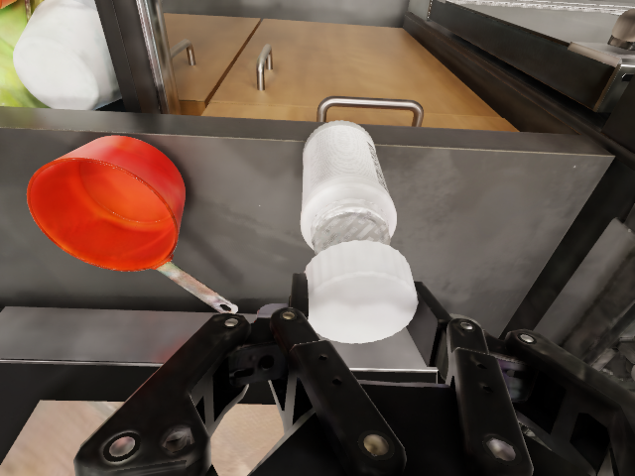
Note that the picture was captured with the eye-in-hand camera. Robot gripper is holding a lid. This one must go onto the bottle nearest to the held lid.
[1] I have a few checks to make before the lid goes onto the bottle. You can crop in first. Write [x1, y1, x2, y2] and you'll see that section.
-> [270, 160, 430, 320]
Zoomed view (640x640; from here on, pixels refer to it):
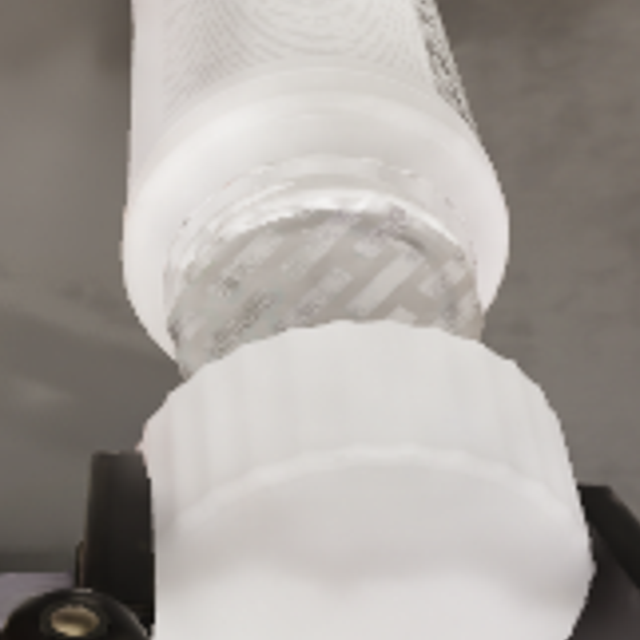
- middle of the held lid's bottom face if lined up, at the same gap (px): [341, 449]
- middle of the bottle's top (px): [324, 328]
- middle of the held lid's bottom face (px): [345, 479]
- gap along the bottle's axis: 22.0 mm

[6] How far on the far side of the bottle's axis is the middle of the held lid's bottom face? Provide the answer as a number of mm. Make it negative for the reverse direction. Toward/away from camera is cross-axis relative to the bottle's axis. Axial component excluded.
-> 5.1

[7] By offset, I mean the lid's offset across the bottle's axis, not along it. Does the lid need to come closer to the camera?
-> Yes.
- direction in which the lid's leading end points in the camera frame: [-0.02, -0.66, 0.75]

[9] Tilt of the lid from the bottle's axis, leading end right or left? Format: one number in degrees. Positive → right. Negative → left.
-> -0.2

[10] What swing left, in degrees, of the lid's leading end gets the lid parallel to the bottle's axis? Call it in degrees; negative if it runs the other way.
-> -0.2
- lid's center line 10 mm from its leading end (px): [354, 544]
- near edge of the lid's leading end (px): [323, 321]
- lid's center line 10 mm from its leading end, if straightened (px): [354, 542]
